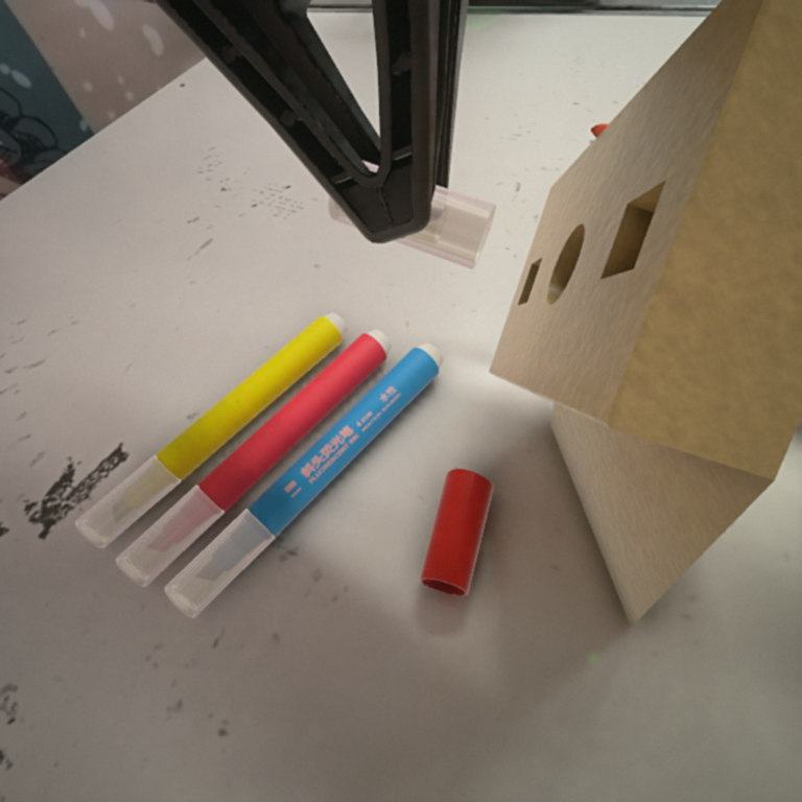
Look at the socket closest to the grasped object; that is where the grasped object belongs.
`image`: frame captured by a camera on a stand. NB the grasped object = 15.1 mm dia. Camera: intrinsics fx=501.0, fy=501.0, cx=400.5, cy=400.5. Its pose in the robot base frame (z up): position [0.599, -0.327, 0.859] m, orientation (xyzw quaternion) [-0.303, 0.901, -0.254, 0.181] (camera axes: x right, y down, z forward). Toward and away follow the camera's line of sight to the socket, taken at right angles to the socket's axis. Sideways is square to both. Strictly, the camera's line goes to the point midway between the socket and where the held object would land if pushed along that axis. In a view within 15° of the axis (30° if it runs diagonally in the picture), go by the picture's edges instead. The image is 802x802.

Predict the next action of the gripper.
Tilt the grasped object's rear end 8.7° toward the viewer, pivoting on its leading end. Shift the grasped object 1.6 mm away from the viewer. Then push it straight in.
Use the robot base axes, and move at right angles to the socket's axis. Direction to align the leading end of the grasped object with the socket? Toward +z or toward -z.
-z
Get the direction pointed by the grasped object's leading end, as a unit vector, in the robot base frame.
[-0.92, -0.30, -0.27]
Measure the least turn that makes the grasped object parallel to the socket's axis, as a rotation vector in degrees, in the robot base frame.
[0, -5, 7]
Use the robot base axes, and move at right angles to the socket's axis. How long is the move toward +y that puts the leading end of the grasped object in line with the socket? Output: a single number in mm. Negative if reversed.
-0.7
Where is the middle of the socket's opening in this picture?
(564, 265)
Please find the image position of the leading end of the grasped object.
(484, 237)
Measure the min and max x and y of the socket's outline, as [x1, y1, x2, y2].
[547, 223, 584, 305]
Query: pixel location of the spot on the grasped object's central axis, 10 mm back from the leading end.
(444, 224)
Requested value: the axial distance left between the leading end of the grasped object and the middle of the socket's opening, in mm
20.2 mm
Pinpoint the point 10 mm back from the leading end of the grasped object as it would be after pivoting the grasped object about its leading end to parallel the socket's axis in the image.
(443, 224)
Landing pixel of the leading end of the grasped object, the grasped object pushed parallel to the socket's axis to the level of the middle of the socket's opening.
(566, 264)
